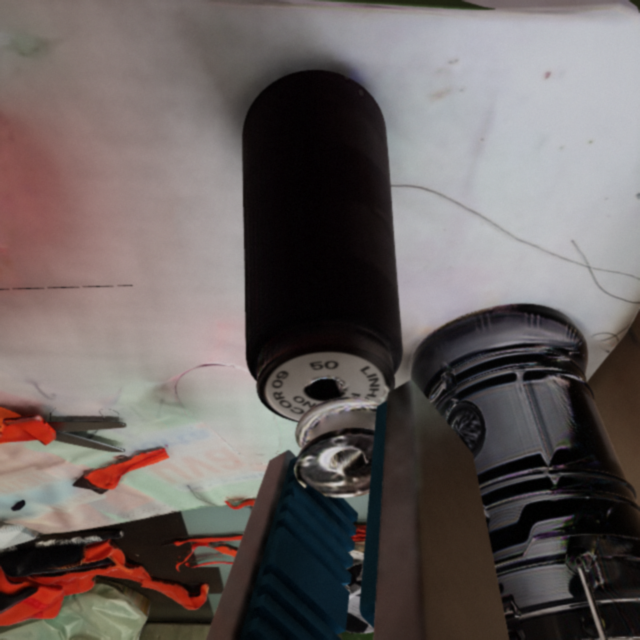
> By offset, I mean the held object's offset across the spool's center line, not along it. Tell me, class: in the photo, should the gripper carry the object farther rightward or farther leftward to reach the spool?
It should carry it farther leftward.
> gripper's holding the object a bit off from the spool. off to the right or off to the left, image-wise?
to the right
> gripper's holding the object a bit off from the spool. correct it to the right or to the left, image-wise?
to the left
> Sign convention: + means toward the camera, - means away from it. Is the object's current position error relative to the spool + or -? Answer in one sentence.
The error is +.
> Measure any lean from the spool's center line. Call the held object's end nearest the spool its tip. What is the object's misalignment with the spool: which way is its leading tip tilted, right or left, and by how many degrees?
Left, 3 degrees
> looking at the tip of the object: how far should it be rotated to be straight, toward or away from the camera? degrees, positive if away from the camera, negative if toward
-8°
